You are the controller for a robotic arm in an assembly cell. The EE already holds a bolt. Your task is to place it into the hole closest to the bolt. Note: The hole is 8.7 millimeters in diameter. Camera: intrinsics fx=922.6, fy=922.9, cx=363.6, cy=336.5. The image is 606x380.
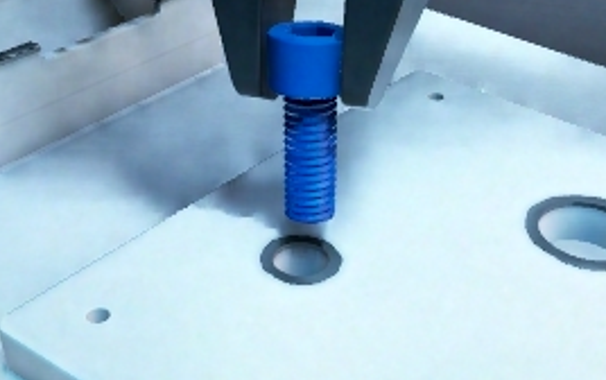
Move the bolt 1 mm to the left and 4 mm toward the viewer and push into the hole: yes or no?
No. Swing the bolt's top 9° toward the viewer, pivoting on its lower end. Then make that move, and push it straight in.

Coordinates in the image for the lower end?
(309,214)

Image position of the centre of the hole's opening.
(301,259)

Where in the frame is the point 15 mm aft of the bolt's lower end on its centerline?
(310,120)

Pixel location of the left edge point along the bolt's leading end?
(284,214)

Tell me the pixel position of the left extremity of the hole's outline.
(272,258)

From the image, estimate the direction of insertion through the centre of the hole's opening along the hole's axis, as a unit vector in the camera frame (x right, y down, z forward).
[-0.06, 0.75, 0.66]

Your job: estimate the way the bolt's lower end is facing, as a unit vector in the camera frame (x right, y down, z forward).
[-0.04, 0.85, 0.53]

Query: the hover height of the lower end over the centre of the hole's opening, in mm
5

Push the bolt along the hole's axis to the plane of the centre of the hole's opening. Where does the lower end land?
(309,242)
